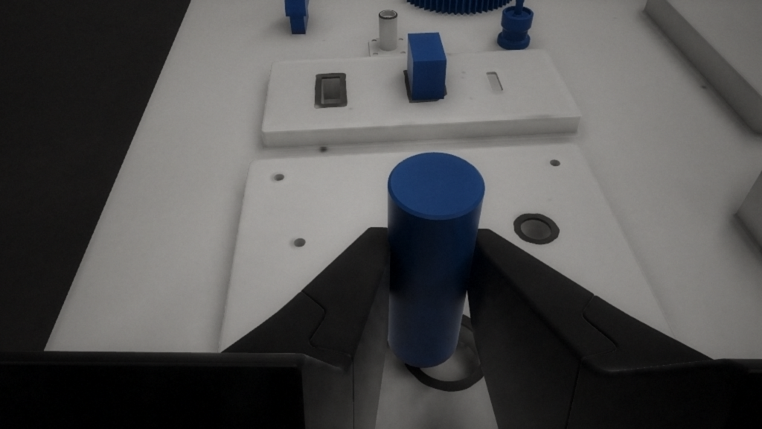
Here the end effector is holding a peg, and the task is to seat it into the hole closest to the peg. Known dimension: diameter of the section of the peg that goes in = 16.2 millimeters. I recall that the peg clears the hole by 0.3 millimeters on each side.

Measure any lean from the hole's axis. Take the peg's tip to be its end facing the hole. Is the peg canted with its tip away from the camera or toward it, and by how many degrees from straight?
Tip away from the camera, 2°
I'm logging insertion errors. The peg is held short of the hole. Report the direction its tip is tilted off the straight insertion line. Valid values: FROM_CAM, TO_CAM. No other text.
FROM_CAM
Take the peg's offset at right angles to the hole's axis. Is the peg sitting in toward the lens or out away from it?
in
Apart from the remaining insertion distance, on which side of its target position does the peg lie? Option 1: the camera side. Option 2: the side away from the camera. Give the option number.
1
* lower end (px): [422, 336]
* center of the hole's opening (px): [446, 348]
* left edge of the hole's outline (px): [411, 344]
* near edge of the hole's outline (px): [444, 381]
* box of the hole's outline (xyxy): [411, 319, 482, 381]
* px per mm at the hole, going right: 4.2
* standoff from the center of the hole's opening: 6.7 mm
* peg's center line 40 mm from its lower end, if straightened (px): [429, 213]
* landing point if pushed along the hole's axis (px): [421, 352]
